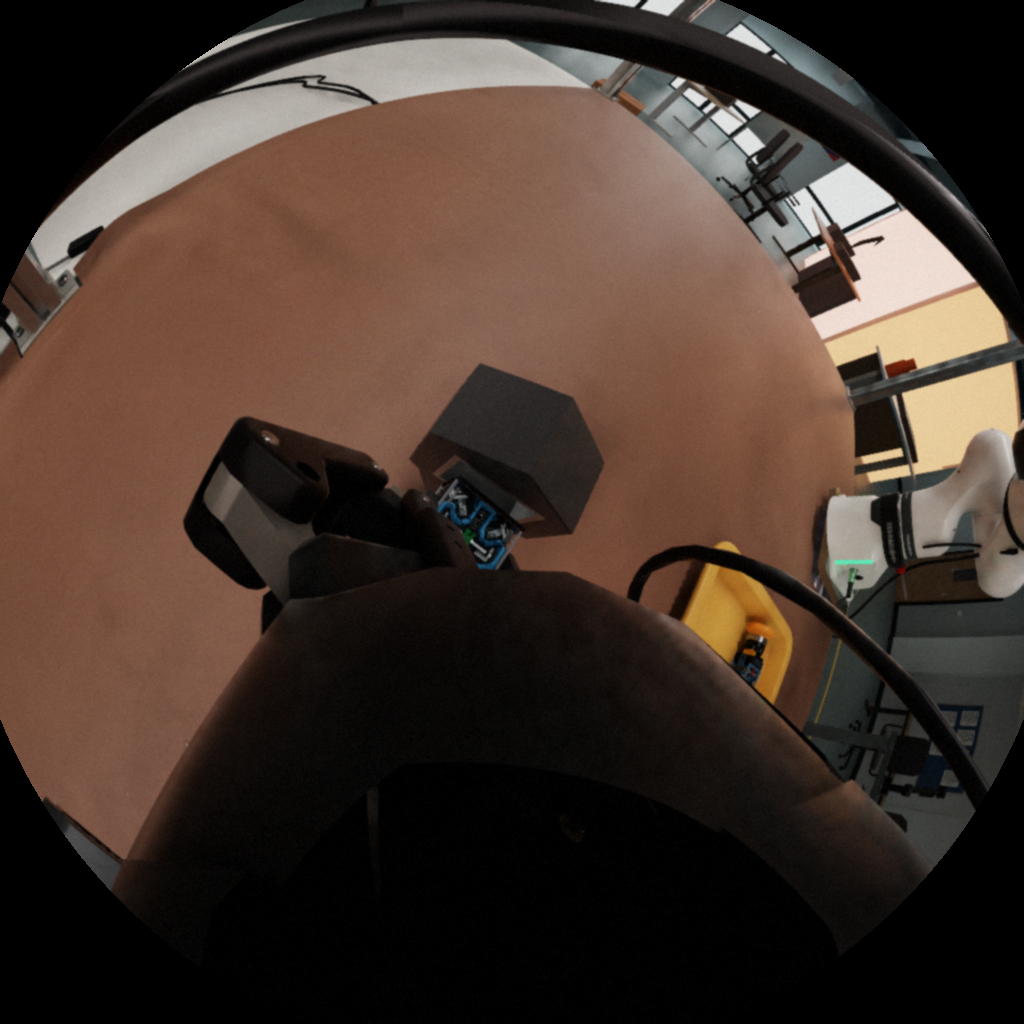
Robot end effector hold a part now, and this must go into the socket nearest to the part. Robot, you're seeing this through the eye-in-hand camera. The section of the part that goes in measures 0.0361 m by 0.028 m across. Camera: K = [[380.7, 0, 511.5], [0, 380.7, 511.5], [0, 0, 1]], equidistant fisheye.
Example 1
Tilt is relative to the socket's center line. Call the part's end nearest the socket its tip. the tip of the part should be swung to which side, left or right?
left
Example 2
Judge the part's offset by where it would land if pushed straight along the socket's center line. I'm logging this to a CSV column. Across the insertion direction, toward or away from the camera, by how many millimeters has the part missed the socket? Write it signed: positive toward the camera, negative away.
3
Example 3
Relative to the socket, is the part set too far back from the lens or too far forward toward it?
Too far forward toward the lens, 3 mm.
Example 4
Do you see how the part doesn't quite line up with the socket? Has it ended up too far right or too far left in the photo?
It's ended up too far right.
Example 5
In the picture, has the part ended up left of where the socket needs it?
No
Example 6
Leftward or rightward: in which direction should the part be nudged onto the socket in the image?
Leftward
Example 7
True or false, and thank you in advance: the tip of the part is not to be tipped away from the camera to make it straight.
False
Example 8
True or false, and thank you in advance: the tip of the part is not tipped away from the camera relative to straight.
True
